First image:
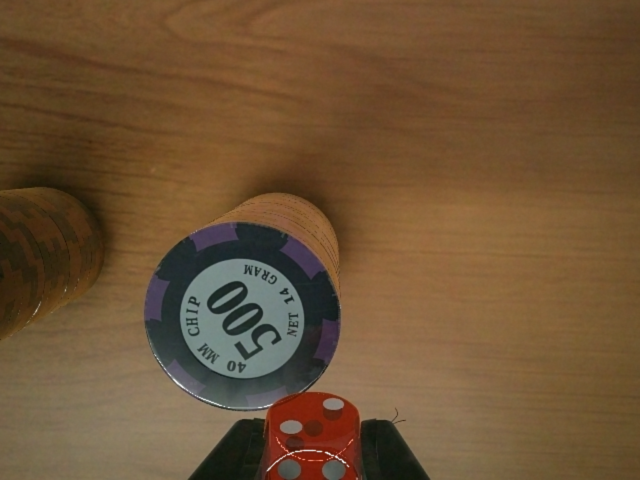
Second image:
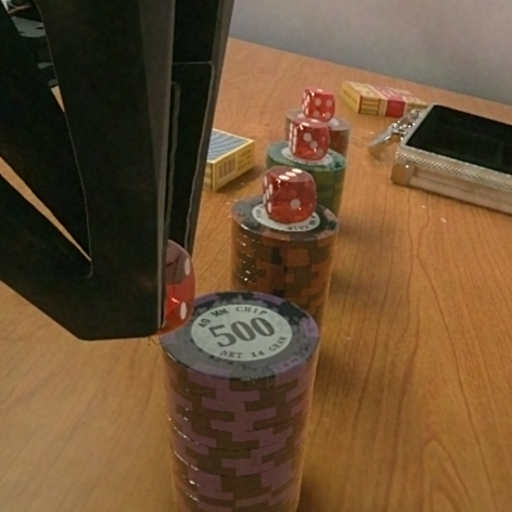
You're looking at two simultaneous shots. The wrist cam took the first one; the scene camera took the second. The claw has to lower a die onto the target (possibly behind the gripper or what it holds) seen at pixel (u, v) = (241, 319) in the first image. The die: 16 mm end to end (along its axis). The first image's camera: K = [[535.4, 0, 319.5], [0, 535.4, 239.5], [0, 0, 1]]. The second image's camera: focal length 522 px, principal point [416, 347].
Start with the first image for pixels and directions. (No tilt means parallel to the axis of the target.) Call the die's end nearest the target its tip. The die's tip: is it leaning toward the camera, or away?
toward

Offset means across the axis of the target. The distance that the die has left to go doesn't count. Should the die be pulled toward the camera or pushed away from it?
pulled

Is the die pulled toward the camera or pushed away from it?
pushed

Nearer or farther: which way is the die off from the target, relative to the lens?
Farther

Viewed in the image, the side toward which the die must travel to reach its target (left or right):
Left

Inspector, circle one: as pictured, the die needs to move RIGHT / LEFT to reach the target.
Left

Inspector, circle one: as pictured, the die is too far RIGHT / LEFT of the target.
Right

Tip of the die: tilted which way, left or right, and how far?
2° to the left

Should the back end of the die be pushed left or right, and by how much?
Left, 2°
